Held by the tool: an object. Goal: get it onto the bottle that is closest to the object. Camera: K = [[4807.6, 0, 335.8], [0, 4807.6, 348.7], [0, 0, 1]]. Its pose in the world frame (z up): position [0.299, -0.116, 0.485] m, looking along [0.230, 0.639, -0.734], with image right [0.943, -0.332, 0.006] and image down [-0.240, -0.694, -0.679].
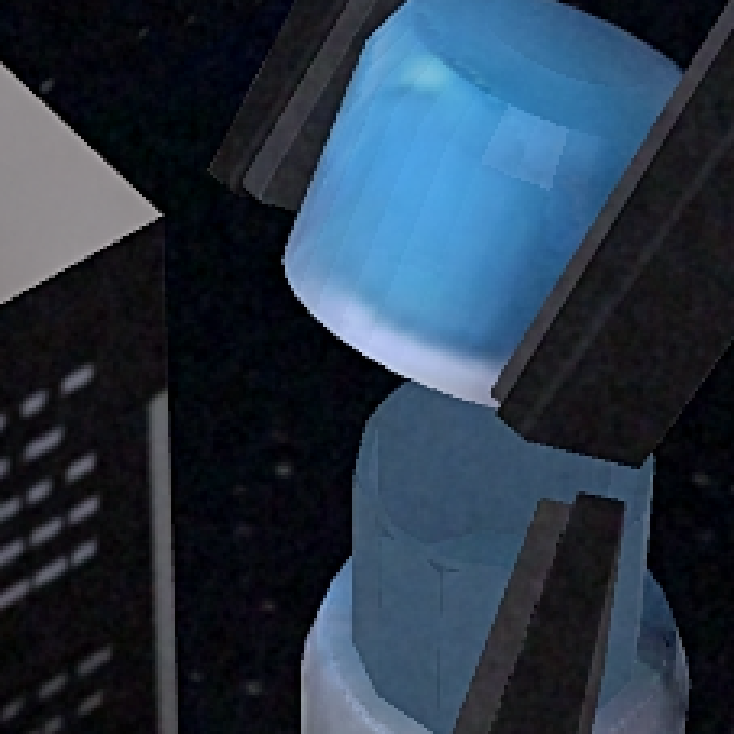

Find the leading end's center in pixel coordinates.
(459, 314)
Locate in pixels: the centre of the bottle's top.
(504, 464)
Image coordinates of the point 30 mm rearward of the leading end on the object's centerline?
(559, 63)
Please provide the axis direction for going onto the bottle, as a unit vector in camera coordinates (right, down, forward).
[-0.01, 0.68, 0.73]
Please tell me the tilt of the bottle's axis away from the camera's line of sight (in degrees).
41 deg
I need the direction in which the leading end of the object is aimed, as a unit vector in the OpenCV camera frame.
[-0.33, 0.85, 0.42]
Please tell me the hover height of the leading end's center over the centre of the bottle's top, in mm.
30.6 mm
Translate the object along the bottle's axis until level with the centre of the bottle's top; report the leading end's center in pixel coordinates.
(452, 507)
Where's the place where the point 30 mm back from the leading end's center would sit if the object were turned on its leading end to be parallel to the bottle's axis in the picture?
(466, 108)
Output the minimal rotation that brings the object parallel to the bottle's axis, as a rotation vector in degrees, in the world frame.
[12, -25, 0]
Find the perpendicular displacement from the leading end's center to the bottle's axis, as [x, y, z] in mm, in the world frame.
[7.7, 4.1, 0.0]
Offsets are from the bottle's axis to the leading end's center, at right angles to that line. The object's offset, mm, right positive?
-5.5 mm
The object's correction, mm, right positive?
5.5 mm
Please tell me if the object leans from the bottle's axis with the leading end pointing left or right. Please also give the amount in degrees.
left, 18 deg
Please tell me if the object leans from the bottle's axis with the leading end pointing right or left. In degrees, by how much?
left, 18 deg
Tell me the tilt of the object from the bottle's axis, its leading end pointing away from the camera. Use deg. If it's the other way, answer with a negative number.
-22
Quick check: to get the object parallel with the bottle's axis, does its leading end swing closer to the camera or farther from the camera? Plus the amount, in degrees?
farther, 22 deg
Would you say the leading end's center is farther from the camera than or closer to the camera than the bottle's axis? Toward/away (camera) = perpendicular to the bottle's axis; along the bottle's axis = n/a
closer
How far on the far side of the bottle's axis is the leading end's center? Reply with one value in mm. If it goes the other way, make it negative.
-6.7
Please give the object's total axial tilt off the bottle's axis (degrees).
28 deg
